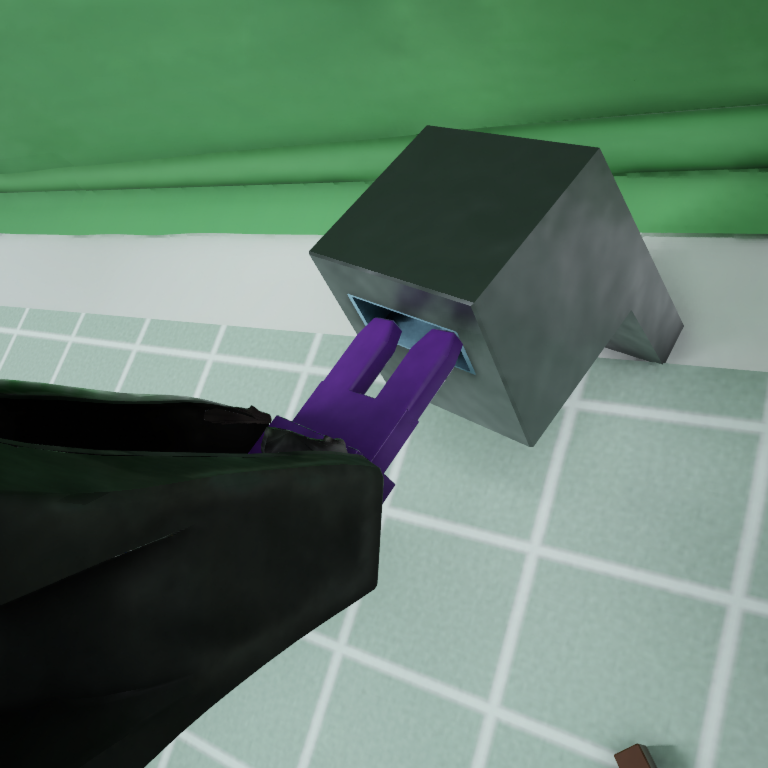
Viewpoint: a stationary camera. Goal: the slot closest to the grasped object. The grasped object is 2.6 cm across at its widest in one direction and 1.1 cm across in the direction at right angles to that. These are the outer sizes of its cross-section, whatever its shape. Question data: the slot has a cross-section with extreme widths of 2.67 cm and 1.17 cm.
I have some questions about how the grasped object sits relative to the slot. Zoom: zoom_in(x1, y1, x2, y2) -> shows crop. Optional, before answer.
zoom_in(310, 180, 580, 450)
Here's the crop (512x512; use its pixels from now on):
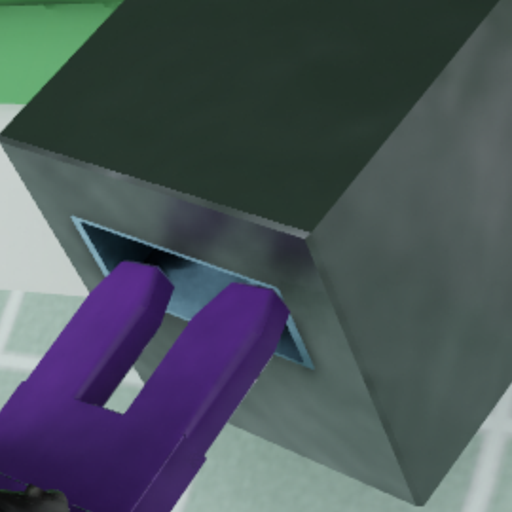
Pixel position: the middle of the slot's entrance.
[188, 290]
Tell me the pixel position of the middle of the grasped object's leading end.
[204, 281]
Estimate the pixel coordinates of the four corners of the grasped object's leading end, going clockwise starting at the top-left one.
[119, 254], [278, 284], [300, 312], [141, 279]
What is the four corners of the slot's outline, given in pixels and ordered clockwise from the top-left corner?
[79, 220], [270, 288], [304, 363], [119, 291]
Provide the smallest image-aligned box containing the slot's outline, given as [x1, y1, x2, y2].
[79, 220, 304, 363]
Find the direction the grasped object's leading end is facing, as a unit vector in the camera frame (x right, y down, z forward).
[0.56, -0.79, 0.25]
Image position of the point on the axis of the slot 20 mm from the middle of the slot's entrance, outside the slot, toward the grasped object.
[69, 433]
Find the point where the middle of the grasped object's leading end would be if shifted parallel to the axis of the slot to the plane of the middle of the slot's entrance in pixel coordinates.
[218, 265]
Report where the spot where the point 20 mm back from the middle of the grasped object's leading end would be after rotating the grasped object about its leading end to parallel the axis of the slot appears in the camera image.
[77, 435]
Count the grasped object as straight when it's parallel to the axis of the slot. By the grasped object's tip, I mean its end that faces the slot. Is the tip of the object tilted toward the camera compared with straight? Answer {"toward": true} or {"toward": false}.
{"toward": true}
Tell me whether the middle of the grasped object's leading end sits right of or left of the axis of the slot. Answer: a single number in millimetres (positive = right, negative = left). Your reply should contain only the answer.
+0.7
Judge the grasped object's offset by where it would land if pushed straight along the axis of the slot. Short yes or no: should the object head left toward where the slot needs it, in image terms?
Yes
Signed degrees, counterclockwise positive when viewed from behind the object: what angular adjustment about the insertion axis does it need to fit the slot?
-12
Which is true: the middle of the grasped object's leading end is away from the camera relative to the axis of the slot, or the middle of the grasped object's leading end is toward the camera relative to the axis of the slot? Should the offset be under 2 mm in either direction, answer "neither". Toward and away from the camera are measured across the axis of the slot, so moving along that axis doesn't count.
toward
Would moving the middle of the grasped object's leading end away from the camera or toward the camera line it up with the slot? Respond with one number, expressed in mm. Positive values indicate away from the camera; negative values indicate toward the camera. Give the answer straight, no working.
+9.7
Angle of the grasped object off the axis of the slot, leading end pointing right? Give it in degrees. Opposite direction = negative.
-4
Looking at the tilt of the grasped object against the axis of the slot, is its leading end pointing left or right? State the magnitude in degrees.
left, 4°
